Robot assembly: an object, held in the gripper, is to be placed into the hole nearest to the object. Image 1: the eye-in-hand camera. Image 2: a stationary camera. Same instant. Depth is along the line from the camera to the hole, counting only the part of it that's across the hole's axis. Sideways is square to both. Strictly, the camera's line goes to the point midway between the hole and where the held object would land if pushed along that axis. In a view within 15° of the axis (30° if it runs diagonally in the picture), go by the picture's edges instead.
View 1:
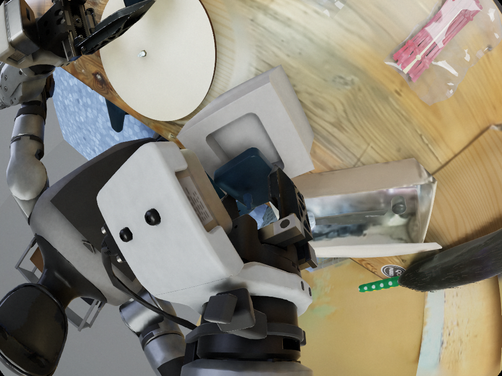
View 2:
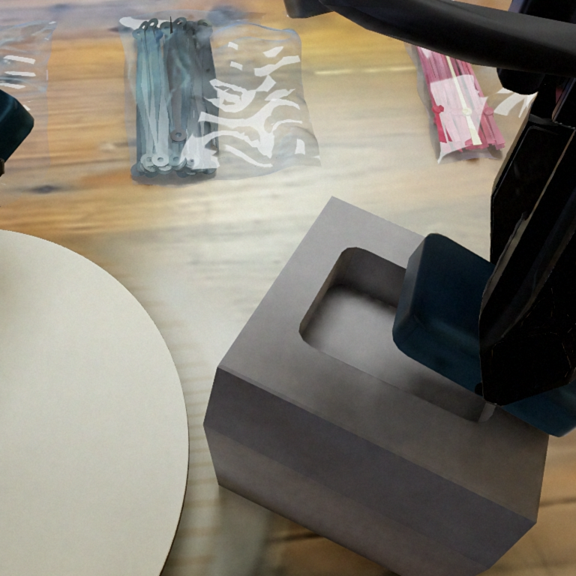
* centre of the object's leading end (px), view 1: [252, 178]
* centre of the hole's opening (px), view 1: [247, 152]
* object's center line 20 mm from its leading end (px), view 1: [255, 195]
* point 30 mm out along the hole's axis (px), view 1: [244, 173]
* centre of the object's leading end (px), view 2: [488, 343]
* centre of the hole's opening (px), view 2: [416, 329]
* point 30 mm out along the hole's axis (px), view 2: [453, 259]
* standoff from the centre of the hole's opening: 11.5 mm
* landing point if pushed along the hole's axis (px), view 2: [472, 367]
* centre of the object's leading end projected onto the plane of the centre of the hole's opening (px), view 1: [253, 170]
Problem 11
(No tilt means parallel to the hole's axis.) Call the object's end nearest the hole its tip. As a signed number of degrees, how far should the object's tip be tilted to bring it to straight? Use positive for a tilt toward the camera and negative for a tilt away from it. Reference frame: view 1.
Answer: -7°
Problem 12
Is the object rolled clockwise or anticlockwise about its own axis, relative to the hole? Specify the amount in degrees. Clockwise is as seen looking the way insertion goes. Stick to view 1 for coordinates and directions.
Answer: 6 degrees anticlockwise
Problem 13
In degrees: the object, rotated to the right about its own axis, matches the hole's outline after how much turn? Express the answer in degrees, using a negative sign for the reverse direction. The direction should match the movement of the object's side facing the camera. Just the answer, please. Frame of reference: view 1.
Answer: 6
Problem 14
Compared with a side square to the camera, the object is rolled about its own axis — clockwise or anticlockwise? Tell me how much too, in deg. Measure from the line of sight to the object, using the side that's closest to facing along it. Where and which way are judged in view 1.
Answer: 29 degrees anticlockwise
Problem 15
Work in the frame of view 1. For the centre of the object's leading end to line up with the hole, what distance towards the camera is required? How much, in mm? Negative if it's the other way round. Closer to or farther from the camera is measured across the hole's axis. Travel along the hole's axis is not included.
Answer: 19.0
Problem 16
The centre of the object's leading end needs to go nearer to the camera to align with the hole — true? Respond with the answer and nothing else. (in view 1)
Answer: yes
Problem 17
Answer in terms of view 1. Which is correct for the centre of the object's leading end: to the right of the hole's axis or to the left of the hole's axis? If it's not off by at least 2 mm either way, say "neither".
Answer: right
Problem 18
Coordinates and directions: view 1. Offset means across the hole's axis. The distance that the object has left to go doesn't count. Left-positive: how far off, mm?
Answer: -7.0 mm
